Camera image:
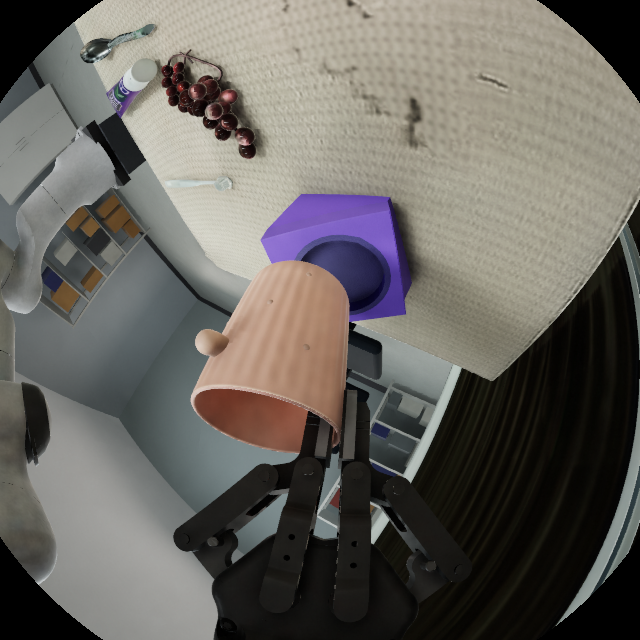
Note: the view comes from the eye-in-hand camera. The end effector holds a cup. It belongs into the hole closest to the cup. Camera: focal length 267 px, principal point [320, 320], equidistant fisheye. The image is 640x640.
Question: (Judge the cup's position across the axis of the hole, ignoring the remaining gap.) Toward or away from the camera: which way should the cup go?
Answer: Away from the camera
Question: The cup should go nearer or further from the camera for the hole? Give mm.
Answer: Further, 10.2 mm.
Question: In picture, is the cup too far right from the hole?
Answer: No
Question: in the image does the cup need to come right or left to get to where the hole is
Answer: right
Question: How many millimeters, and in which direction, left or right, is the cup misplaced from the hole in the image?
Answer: 29.9 mm, left
